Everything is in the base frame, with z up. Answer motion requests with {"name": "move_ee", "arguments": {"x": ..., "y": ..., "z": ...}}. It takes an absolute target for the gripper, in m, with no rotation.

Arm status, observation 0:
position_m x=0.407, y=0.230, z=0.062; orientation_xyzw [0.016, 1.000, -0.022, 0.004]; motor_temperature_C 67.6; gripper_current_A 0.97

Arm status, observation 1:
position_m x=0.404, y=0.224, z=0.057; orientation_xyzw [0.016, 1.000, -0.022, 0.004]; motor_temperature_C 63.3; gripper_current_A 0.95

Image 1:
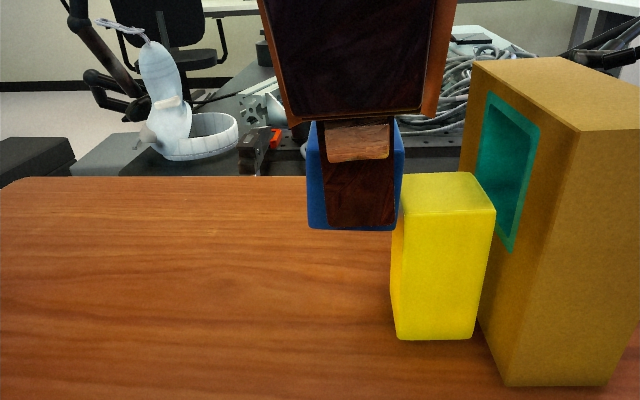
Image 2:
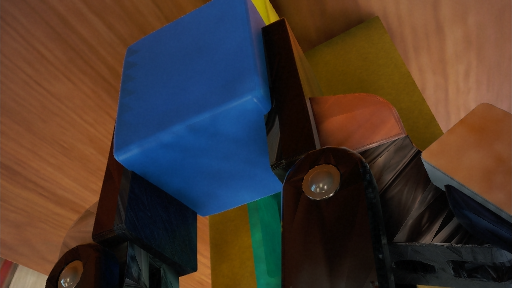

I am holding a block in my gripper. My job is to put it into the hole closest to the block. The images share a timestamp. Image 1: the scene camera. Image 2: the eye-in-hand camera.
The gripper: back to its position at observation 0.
{"name": "move_ee", "arguments": {"x": 0.407, "y": 0.230, "z": 0.062}}
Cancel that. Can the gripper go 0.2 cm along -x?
{"name": "move_ee", "arguments": {"x": 0.402, "y": 0.224, "z": 0.057}}
